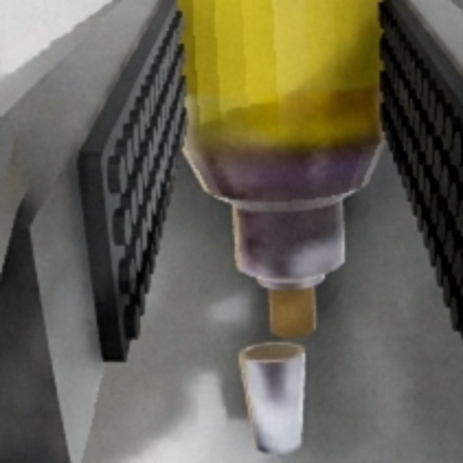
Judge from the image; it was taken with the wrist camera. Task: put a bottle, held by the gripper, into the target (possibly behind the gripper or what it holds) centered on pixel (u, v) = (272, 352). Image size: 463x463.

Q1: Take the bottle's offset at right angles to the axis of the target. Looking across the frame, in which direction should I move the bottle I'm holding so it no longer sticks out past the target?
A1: To the left.
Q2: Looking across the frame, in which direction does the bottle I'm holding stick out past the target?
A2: To the right.
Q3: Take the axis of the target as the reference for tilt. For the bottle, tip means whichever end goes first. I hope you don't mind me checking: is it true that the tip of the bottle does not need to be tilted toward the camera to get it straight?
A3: No
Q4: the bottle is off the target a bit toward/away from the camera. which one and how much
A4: away, 5 mm
